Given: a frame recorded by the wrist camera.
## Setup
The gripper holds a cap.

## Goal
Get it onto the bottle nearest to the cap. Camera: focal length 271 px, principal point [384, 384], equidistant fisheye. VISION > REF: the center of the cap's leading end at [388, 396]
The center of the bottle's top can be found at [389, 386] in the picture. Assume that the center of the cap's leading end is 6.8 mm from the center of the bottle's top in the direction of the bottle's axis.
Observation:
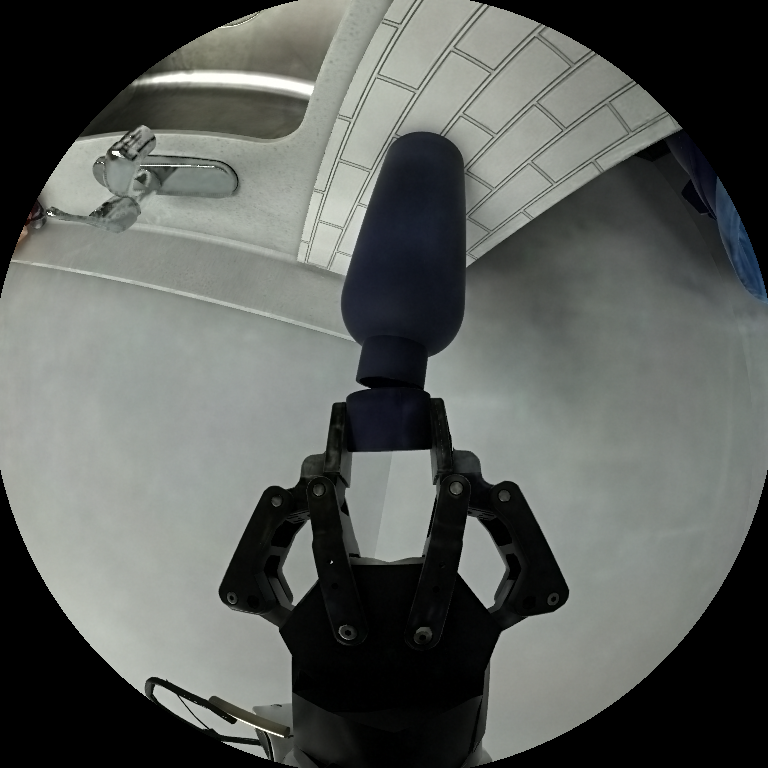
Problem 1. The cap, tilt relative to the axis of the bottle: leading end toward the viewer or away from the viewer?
away
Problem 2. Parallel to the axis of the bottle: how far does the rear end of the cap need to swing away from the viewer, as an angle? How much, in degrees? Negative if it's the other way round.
2.2
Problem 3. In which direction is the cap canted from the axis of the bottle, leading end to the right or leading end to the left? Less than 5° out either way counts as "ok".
left
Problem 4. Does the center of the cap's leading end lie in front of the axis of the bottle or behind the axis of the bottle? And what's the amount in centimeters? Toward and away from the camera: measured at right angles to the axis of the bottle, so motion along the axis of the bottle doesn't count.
Unclear from this view: somewhere between 1.0 cm in front and 0.1 cm behind. A closer look or another angle would help.
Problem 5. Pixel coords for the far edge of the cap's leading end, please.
[387, 404]
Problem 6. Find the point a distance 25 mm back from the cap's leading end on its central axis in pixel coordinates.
[389, 446]
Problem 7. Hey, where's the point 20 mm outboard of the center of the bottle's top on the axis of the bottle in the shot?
[383, 423]
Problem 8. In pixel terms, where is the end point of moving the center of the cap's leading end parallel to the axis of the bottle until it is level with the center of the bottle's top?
[390, 383]
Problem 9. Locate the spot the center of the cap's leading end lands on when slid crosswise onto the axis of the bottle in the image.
[387, 398]
